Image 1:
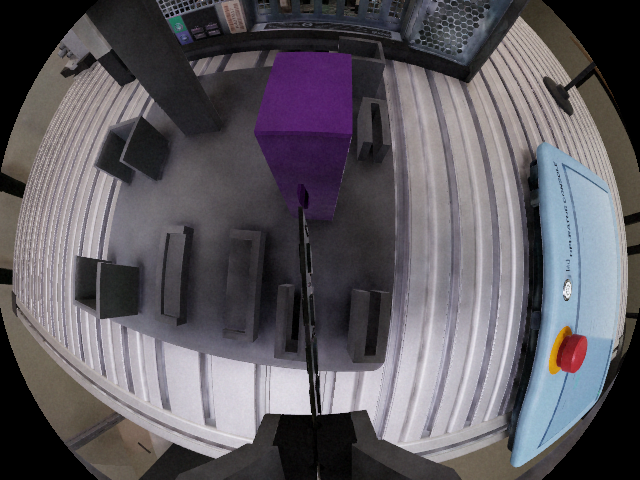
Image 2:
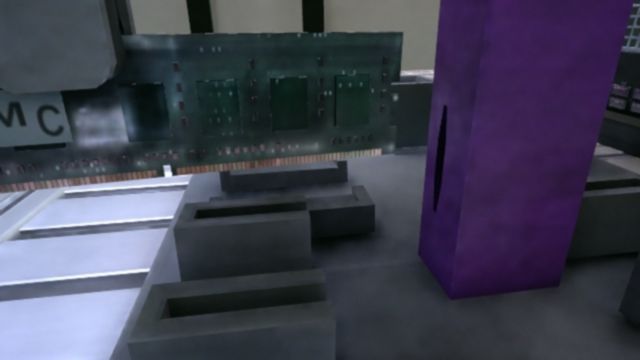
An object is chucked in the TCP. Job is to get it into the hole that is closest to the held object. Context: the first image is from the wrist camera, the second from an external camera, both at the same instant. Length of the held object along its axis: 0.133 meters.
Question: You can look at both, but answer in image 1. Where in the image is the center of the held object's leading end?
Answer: (304, 220)
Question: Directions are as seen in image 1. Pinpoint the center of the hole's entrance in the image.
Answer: (303, 198)
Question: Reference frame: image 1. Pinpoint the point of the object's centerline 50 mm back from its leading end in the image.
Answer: (315, 377)
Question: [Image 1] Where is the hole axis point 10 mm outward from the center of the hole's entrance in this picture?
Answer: (301, 222)
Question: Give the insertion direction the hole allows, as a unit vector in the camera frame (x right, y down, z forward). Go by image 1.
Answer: [0.07, -0.99, 0.15]
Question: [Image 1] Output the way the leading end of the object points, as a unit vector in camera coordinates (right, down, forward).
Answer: [-0.07, -0.98, 0.17]
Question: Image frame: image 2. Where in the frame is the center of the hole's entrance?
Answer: (439, 161)
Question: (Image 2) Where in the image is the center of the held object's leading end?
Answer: (397, 95)
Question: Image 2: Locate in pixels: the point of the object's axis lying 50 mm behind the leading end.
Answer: (180, 109)
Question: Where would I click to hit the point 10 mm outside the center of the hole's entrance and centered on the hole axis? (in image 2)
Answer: (404, 163)
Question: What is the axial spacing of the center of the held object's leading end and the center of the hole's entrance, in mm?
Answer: 13.9 mm
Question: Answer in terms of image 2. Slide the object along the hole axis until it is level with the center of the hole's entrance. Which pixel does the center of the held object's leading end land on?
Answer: (451, 93)
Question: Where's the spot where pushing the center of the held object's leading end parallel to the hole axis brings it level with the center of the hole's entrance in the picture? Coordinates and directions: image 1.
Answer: (307, 180)
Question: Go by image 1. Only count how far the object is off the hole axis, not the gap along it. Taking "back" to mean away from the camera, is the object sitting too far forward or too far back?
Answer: too far forward
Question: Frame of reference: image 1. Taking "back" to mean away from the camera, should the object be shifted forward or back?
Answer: back
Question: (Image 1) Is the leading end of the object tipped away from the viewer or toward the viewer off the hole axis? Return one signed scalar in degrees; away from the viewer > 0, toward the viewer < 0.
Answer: 2
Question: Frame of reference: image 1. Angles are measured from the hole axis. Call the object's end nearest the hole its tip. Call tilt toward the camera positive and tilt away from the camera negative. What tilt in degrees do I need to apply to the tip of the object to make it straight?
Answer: +2°
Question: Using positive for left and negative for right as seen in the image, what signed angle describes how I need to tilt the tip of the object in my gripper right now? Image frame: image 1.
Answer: -8°
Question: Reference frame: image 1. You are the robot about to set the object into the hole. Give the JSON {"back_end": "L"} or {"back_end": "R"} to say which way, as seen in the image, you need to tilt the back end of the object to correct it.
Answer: {"back_end": "L"}
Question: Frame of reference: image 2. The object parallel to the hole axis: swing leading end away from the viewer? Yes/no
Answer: No
